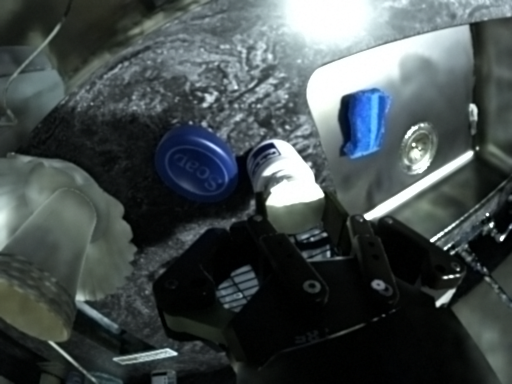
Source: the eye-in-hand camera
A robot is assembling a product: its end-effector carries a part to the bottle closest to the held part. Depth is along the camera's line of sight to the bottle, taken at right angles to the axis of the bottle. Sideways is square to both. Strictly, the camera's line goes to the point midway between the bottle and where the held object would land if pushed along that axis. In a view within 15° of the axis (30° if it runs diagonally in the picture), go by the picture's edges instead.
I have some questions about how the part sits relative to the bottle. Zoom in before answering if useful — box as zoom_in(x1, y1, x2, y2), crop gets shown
zoom_in(230, 150, 340, 260)
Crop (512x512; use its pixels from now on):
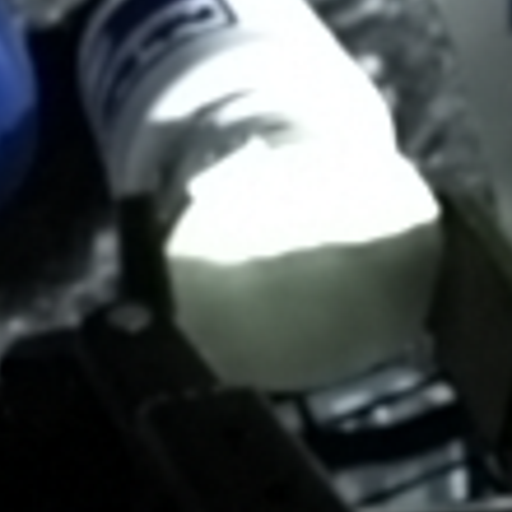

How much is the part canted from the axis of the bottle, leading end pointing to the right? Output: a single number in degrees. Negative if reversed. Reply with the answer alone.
6

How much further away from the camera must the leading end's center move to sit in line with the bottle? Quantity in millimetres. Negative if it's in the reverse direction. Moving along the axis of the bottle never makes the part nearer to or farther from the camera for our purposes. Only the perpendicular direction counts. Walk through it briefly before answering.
Leading end at (296, 252), bottle at (284, 225)
Gap along the axis ≈ 7.9 mm
Pushed straight on, it lands at (281, 224)
Its miss has a component of 2.1 px nearer to the camera
Scale that way ≈ 4.99 px/mm
Offset = 2.1 / 4.99 = 0.4 mm
=> 0.4

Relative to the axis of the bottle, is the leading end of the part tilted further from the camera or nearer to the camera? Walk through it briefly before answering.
Leading end at (296, 252)
10 mm back along its center line: (307, 289)
If it were straight, that would be at (317, 290)
The difference has a component of 4.7 px nearer to the camera
At about 5.14 px/mm, that's 4.7 / 5.14 = 0.9 mm
Its rear end leans asin(0.9 / 10) = 5° that way, so its leading end points further from the camera
=> further
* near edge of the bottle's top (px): (237, 138)
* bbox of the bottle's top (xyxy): [170, 121, 393, 318]
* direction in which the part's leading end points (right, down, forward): [-0.04, -0.50, 0.86]
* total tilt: 8°
